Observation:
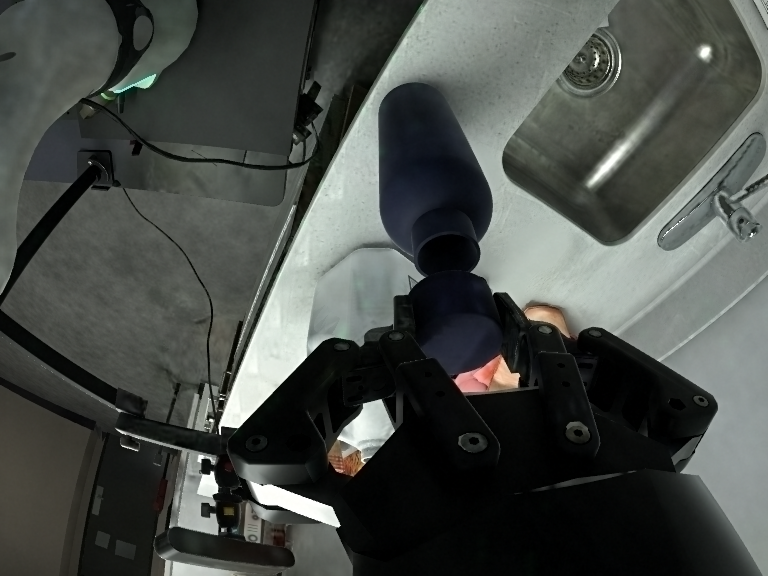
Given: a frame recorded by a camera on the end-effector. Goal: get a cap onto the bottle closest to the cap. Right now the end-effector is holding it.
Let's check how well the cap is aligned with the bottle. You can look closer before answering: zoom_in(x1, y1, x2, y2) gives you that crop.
zoom_in(380, 200, 550, 370)
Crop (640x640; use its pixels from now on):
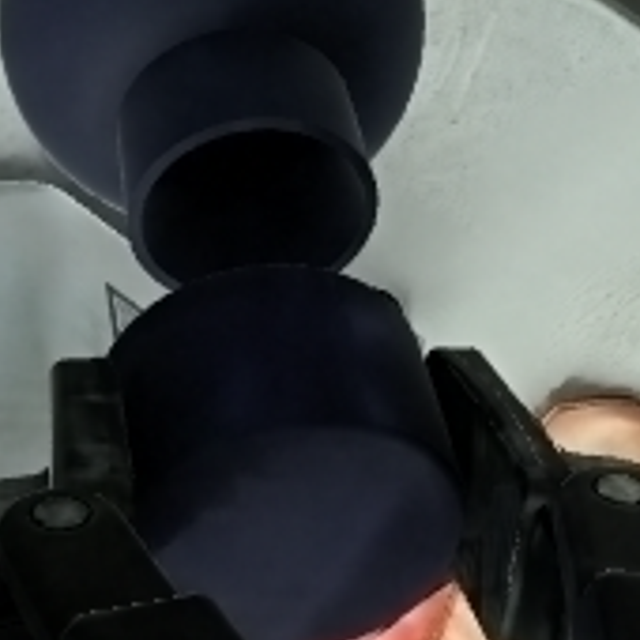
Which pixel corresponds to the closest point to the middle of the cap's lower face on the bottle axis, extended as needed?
(286, 384)
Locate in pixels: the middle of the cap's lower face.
(259, 389)
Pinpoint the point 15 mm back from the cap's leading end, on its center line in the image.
(276, 476)
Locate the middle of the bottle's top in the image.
(253, 217)
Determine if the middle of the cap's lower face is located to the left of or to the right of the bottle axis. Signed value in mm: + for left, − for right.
3.6
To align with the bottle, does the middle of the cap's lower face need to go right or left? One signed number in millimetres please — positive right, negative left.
3.6
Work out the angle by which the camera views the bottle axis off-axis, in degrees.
44
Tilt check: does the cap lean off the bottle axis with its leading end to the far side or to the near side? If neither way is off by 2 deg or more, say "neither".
Far side
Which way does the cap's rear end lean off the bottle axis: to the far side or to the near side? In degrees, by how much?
6 deg to the near side
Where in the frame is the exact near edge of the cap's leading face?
(234, 263)
